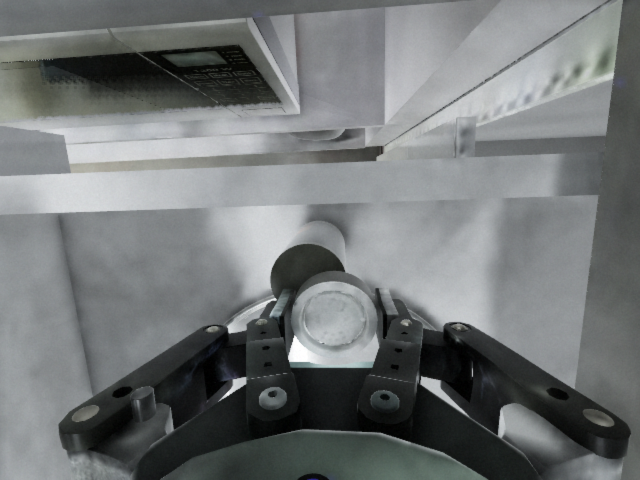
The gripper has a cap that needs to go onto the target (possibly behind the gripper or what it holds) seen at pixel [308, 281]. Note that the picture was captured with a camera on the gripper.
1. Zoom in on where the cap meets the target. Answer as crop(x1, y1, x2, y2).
crop(250, 190, 470, 410)
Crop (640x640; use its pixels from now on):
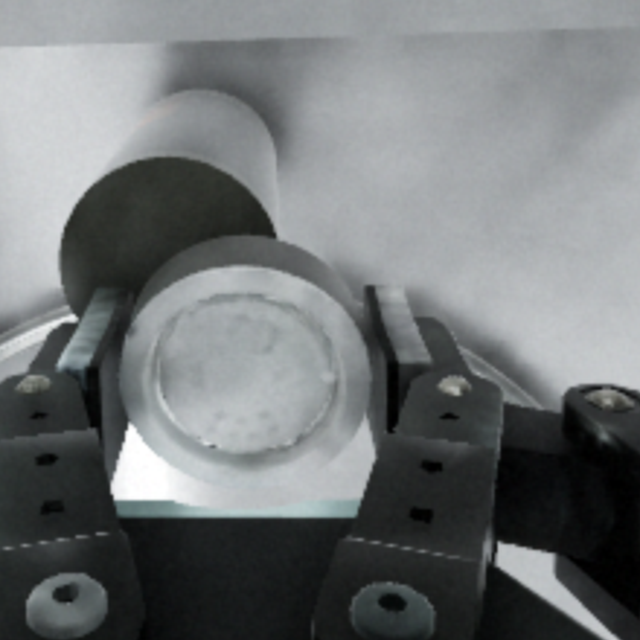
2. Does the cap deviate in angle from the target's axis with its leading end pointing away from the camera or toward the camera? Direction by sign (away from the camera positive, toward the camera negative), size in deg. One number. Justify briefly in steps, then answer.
Leading end at (246, 343)
10 mm back along its center line: (245, 374)
If it were straight, that would be at (245, 367)
The difference has a component of 6.7 px away from the camera
At about 5.74 px/mm, that's 6.7 / 5.74 = 1.2 mm
Its tail end leans asin(1.2 / 10) = 7° that way, so its leading end points toward the camera
Answer: -7
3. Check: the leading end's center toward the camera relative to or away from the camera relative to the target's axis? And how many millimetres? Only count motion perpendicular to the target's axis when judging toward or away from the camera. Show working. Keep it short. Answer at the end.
Leading end at (246, 343), target at (169, 265)
Gap along the axis ≈ 8.9 mm
Pushed straight on, it lands at (246, 323)
Its miss has a component of 46.5 px away from the camera
Scale that way ≈ 5.23 px/mm
Offset = 46.5 / 5.23 = 8.9 mm
Answer: 8.9 mm away
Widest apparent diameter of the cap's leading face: 235 px
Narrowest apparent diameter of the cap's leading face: 207 px
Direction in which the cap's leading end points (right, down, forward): [0.06, -0.31, 0.95]
